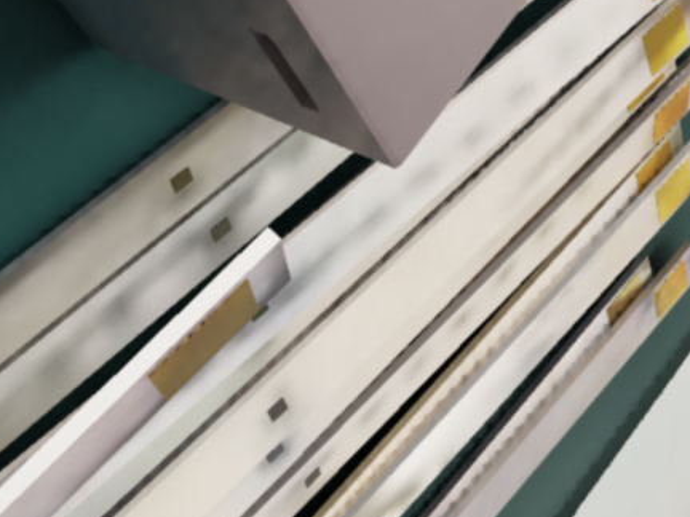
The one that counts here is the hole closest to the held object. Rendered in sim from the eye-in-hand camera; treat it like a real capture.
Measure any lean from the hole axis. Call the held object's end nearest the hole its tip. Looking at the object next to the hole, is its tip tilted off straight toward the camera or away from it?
Its tip is tilted off toward the camera.
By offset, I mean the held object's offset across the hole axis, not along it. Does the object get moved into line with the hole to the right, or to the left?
left
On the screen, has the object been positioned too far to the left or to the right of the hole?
It has been positioned too far to the right.
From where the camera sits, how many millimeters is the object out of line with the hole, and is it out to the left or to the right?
8.2 mm, to the right
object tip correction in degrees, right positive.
-8
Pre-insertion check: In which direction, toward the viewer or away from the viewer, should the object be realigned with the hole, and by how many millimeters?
Away from the viewer, 8.0 mm
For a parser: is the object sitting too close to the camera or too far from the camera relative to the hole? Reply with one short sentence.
It is too close to the camera.
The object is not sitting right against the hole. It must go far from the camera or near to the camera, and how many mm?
Far from the camera, by 8.0 mm.
